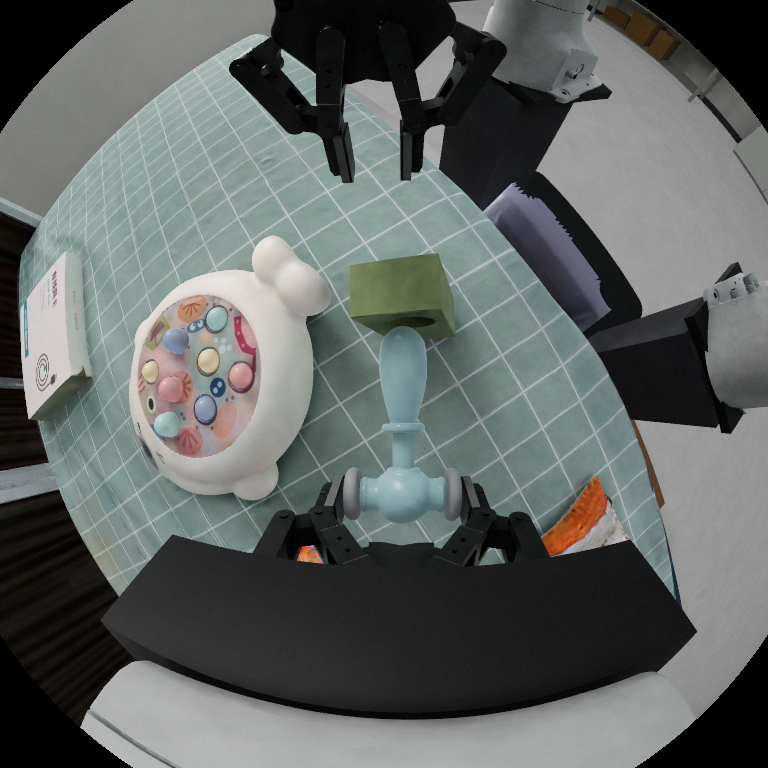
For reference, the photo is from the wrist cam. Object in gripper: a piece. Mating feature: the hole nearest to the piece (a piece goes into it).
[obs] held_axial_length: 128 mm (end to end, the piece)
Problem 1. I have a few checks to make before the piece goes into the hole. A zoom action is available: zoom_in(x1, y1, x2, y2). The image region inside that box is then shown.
zoom_in(280, 270, 520, 510)
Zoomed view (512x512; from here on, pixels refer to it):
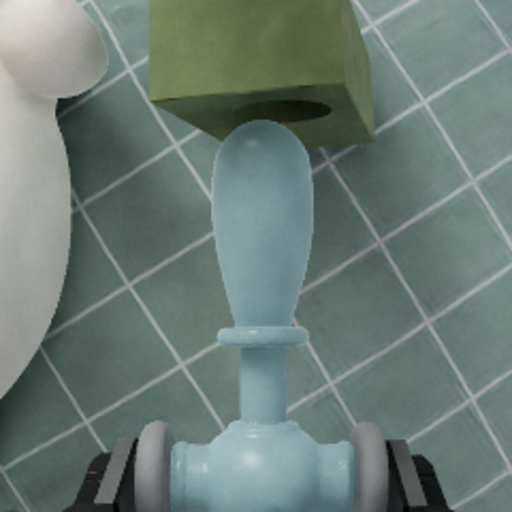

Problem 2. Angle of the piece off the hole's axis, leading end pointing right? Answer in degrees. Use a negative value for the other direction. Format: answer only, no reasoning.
1

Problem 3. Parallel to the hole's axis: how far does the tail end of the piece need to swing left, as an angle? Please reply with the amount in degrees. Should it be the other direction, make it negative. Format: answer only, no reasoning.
-1

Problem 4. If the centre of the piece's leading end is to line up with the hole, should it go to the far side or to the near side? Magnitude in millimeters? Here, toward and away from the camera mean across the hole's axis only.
Hard to tell from this view: probably between 16.0 mm to the near side and 4.0 mm to the near side. I'd look again from closer, or from another side.

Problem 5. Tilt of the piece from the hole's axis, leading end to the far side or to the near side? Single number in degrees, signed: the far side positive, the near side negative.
7

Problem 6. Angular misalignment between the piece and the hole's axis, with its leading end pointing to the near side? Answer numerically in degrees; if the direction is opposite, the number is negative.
-7
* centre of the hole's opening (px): [281, 112]
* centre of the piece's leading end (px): [261, 122]
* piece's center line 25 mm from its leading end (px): [261, 200]
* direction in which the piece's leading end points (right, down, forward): [0.01, -0.99, 0.14]
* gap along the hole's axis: 1.4 mm
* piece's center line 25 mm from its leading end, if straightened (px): [263, 201]
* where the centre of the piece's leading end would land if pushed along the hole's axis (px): [261, 117]
